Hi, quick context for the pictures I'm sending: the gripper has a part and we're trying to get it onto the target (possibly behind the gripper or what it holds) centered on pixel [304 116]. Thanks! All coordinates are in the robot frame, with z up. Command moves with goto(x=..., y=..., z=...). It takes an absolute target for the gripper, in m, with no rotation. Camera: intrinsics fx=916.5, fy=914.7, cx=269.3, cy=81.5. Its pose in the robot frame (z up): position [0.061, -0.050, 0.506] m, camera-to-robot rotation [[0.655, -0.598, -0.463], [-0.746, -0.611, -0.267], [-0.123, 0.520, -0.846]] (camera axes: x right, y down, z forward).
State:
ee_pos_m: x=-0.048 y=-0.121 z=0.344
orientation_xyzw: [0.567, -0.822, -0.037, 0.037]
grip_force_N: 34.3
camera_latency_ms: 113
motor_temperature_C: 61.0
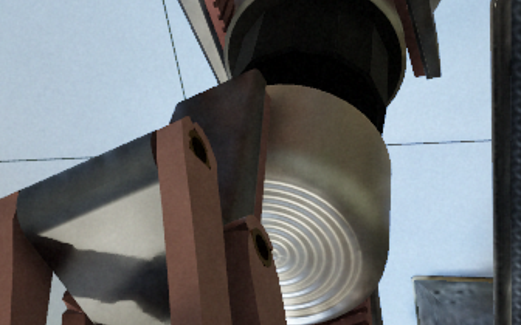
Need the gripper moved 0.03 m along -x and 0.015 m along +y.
goto(x=-0.078, y=-0.106, z=0.344)
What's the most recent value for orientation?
[0.567, -0.822, -0.037, 0.037]
